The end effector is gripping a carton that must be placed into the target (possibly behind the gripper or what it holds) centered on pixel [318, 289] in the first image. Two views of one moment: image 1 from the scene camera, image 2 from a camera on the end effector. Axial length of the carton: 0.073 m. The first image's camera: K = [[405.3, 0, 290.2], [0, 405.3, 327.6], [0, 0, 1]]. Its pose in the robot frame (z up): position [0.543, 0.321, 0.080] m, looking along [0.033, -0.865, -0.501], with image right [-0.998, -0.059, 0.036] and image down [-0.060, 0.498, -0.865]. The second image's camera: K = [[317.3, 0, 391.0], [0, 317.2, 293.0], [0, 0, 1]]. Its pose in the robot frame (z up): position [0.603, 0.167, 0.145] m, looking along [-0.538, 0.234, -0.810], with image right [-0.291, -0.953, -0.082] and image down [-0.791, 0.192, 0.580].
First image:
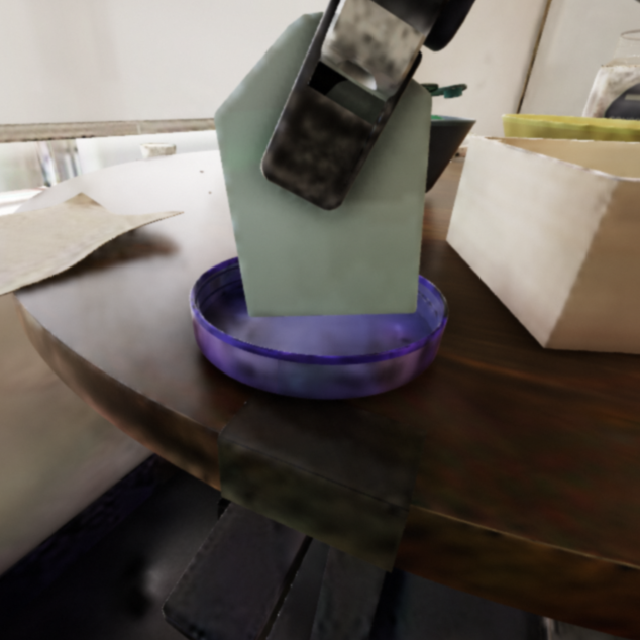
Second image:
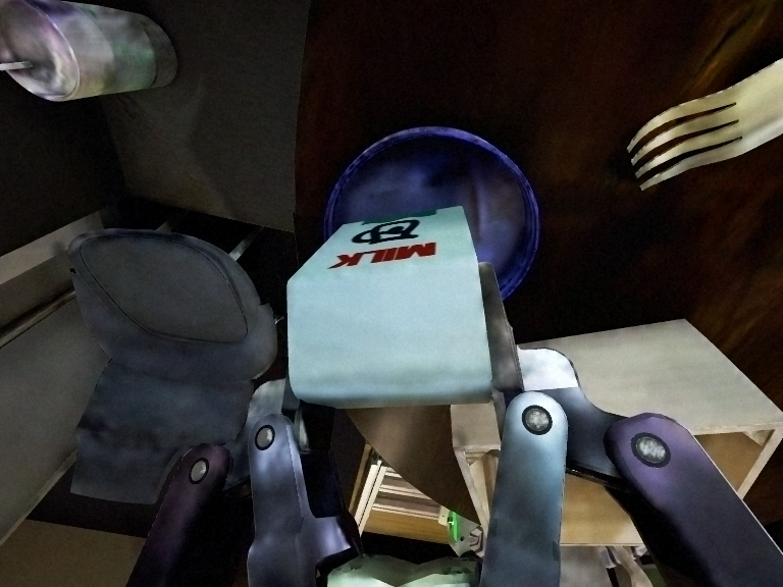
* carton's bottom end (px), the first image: [334, 282]
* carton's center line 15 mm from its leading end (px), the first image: [333, 240]
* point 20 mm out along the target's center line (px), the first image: [322, 237]
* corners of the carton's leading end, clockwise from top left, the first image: [277, 258], [402, 253], [417, 316], [248, 318]
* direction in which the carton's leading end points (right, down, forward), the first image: [0.09, 0.86, 0.50]
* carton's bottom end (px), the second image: [411, 269]
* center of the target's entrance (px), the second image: [428, 246]
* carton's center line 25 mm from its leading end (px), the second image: [406, 296]
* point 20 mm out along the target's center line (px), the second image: [429, 270]
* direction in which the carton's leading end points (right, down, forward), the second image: [0.12, -0.48, 0.87]
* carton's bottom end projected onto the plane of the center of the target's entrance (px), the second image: [411, 261]
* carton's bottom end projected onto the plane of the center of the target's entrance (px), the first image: [332, 300]
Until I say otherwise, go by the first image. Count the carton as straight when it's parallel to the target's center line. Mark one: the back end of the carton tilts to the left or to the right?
left
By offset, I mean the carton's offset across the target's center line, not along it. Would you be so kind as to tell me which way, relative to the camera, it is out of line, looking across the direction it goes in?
Toward the camera
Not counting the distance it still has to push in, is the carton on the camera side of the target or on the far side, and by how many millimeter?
On the camera side, 8.9 mm.
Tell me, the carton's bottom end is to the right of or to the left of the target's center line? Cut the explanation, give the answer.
right
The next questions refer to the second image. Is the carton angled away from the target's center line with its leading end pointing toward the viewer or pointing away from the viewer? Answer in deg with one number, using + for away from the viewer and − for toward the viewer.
+7
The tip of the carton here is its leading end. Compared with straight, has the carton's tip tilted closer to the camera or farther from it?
Farther from the camera.
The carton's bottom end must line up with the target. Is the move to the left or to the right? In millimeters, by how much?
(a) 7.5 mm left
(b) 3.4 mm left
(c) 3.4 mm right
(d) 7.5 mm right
d
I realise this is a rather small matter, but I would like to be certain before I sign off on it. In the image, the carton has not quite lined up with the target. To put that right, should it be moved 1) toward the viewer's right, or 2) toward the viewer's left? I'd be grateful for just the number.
1
